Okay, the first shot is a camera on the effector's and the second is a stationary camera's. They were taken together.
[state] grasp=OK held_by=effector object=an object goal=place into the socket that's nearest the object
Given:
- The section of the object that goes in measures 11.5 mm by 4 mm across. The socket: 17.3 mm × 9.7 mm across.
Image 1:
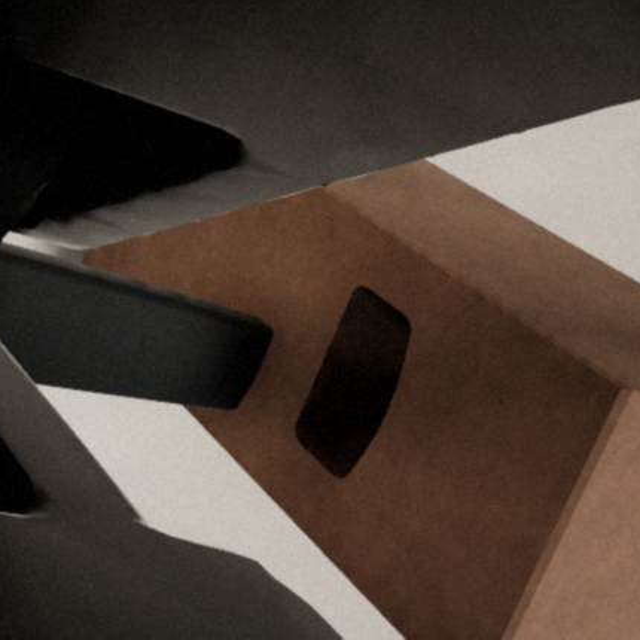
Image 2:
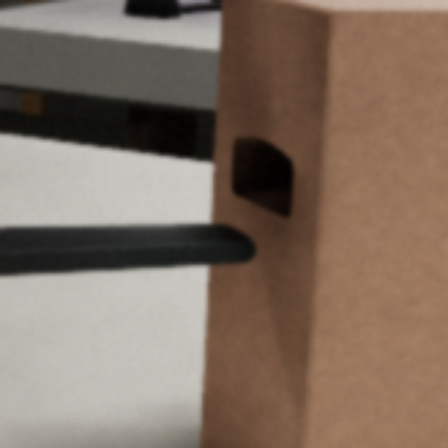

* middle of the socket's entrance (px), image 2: (261, 173)
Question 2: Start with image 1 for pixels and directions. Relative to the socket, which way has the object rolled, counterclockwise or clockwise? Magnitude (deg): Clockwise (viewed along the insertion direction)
clockwise, 1 deg
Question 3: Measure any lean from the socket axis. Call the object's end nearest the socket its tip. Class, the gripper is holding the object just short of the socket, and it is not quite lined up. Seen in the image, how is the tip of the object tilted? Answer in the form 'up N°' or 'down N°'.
down 3°
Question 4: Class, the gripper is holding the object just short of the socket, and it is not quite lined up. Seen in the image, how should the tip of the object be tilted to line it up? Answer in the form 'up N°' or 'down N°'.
up 3°
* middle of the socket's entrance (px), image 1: (354, 384)
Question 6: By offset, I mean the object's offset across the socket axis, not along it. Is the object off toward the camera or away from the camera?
away from the camera
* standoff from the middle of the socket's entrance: 4 mm
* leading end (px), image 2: (245, 241)
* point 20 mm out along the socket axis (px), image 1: (187, 360)
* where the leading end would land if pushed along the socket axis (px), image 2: (271, 239)
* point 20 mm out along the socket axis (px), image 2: (135, 182)
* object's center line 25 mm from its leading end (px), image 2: (76, 246)
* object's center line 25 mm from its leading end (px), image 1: (55, 324)
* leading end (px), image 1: (253, 366)
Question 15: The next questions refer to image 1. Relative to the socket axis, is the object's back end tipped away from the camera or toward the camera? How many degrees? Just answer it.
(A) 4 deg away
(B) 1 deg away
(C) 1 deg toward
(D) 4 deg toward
D
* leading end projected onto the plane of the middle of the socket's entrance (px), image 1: (287, 371)
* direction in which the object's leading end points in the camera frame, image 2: [0.88, 0.00, 0.48]
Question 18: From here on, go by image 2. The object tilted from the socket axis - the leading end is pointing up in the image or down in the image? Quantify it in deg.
down, 4 deg
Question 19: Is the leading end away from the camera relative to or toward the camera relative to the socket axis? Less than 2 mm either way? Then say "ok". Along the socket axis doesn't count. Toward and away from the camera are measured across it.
ok
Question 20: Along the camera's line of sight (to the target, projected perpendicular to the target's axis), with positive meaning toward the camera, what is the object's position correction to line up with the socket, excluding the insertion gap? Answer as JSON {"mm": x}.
{"mm": -1}
